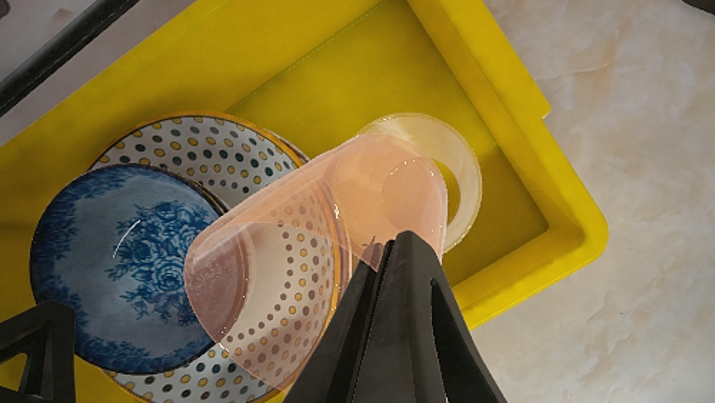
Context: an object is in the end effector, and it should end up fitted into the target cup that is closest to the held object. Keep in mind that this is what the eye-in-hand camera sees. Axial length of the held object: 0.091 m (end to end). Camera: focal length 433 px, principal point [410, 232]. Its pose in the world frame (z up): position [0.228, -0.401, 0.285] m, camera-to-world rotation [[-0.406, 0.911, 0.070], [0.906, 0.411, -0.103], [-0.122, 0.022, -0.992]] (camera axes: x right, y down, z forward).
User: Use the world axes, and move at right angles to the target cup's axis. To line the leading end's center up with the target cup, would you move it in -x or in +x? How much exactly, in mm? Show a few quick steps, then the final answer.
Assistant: Move right ≈ 5.7 mm, along [-0.41, 0.91, 0.00]
Move down in the image ≈ -4.8 mm, along [0.91, 0.41, 0.00]
x: 5.7 × -0.41 + -4.8 × 0.91 = -6.7 mm
Answer: -x, 6.7 mm

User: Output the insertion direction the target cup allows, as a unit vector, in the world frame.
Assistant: [0.00, 0.00, -1.00]

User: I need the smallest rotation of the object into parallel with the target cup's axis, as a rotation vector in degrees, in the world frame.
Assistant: [4, -34, 0]

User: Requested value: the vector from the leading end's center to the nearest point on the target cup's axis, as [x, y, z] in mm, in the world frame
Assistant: [-6.7, 3.3, 0.0]

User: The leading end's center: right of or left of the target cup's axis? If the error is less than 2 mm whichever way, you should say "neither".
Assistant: Left

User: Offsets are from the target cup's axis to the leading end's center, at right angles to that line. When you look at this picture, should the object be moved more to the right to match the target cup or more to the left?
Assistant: right

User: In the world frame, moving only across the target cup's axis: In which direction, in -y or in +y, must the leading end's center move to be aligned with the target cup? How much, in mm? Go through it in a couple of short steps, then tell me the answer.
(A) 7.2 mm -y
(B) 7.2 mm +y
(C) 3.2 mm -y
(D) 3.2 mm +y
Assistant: Move right ≈ 5.7 mm, along [-0.41, 0.91, 0.00]
Move down in the image ≈ -4.8 mm, along [0.91, 0.41, 0.00]
y: 5.7 × 0.91 + -4.8 × 0.41 = 3.2 mm
Answer: D

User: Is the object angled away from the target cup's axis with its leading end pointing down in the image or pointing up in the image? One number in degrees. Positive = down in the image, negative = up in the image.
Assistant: -32

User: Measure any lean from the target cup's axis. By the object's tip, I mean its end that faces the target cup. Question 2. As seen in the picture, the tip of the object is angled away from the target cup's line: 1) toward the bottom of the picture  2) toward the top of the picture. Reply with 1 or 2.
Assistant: 2

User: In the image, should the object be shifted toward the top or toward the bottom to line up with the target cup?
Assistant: Toward the top

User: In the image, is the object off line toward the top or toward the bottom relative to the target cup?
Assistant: Toward the bottom

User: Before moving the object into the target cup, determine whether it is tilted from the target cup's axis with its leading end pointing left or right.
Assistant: Right

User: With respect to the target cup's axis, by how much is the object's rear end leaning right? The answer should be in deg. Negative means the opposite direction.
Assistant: -9

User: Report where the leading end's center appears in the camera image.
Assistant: [385, 193]

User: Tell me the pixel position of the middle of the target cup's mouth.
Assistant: [405, 188]

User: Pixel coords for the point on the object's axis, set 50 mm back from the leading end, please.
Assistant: [347, 253]

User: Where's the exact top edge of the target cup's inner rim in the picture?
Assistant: [405, 115]

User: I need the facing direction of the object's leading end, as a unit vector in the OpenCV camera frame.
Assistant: [0.26, -0.55, 0.79]

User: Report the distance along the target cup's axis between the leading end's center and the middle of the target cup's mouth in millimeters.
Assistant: Unclear from nearly end-on: roughly 20 to 45 mm. A side view would settle it.

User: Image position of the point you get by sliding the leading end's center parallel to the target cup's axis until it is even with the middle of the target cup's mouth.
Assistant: [395, 196]
